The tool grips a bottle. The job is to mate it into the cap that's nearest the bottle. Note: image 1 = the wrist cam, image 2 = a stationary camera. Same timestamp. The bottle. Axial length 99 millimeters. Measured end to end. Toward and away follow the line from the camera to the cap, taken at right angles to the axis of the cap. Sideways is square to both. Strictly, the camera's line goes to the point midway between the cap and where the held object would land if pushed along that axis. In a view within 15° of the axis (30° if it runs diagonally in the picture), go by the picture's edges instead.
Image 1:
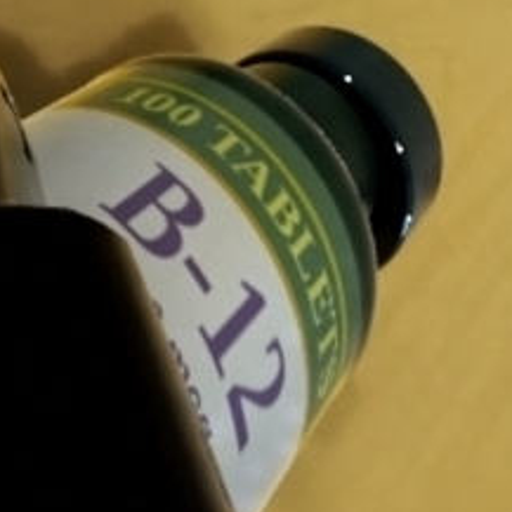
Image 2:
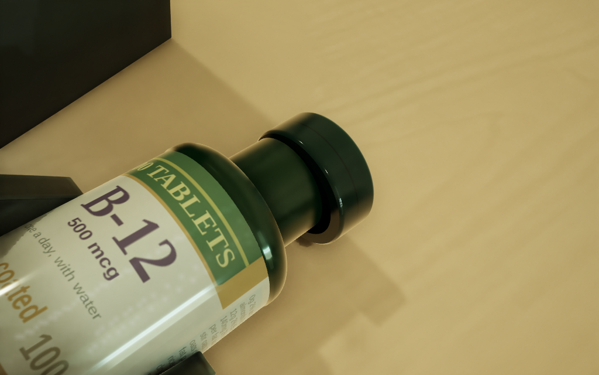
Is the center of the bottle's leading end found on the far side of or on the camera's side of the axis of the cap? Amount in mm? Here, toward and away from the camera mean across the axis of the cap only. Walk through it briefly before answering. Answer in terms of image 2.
Image 2: leading end at [286, 183], cap at [294, 190]
Image 1: leading end at [288, 155], cap at [295, 170]
Let g be the gap along the axis, d the offset away from image 2's camera, and s the offset downward in image 2
s ≈ -3.0 mm
In image 2 it looks 1.0 mm out along the axis: 0.87 g + 0.49 d + 0.01 s = 1.0
In image 1 it looks -2.5 mm across the axis (down is positive): -0.61 d + 0.79 s = -2.5
Solving: g = 1.1 mm, d = 0.2 mm
So: Far side, 0.2 mm

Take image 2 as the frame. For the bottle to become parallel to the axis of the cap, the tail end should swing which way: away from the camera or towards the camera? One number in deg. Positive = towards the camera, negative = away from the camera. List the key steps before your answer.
Leading end at [286, 183]
50 mm back along its center line: [142, 275]
If it were straight, that would be at [141, 275]
The difference has a component of 0.6 px towards the camera
At about 0.8 px/mm, that's 0.6 / 0.8 = 0.7 mm
Its tail end leans asin(0.7 / 50) = 1° that way, so its leading end points away from the camera
So: -1

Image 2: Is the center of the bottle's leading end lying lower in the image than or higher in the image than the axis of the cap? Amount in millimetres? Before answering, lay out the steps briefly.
Leading end at [286, 183], cap at [294, 190]
Gap along the axis ≈ 1.1 mm
Pushed straight in, it lands at [288, 182]
Its miss has a component of 9.9 px up in the image
Scale that way ≈ 3.28 px/mm
Offset = 9.9 / 3.28 = 3.0 mm
So: Higher, 3.0 mm
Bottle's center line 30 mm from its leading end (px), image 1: [179, 255]
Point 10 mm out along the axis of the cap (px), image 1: [264, 200]
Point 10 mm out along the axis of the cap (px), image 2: [269, 206]
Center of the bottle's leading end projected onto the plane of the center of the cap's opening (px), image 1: [291, 152]

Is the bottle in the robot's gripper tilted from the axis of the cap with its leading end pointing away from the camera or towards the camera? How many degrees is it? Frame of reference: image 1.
Away, 1 deg

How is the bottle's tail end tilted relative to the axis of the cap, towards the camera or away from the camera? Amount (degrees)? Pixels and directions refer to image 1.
Towards, 1 deg
